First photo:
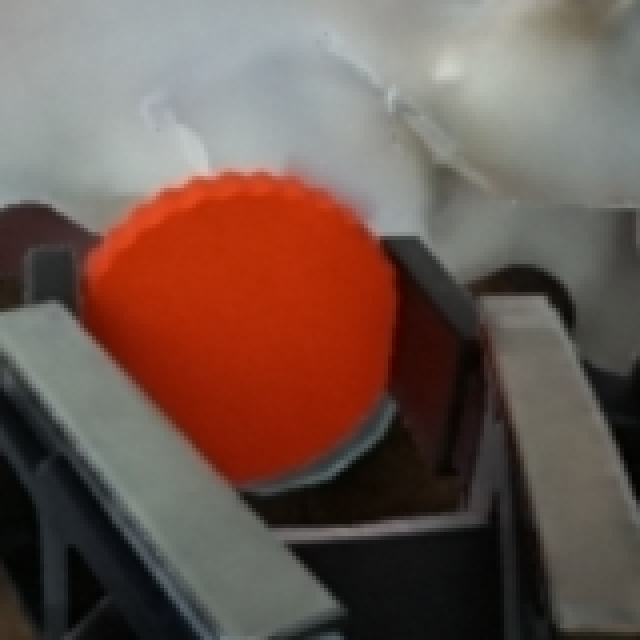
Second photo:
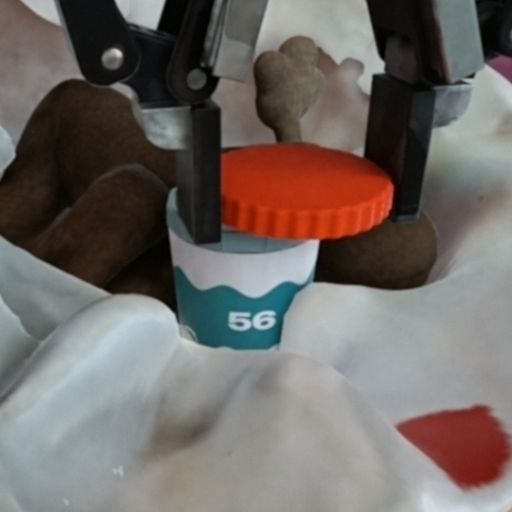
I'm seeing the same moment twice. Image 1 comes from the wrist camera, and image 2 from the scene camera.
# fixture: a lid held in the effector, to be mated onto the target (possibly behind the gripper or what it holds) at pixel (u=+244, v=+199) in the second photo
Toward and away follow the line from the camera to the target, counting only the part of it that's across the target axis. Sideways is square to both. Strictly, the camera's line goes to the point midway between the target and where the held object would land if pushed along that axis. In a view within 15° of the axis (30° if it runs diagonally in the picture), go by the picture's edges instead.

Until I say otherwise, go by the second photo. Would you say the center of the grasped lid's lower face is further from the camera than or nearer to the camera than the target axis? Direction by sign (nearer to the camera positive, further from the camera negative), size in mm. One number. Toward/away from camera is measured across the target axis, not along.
9.4
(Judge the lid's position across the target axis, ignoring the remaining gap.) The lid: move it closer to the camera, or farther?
Farther
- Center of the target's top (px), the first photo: (280, 382)
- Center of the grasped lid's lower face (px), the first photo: (233, 324)
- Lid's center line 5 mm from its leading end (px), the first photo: (238, 340)
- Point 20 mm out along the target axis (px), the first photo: (310, 448)
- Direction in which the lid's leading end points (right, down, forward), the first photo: [-0.02, -0.43, 0.90]
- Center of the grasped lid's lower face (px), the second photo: (292, 200)
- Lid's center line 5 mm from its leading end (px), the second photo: (293, 183)
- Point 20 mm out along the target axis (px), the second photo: (245, 133)
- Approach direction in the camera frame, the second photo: [0.03, 0.90, 0.44]
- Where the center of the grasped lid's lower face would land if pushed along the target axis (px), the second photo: (291, 213)
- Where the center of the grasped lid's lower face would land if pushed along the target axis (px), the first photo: (228, 312)
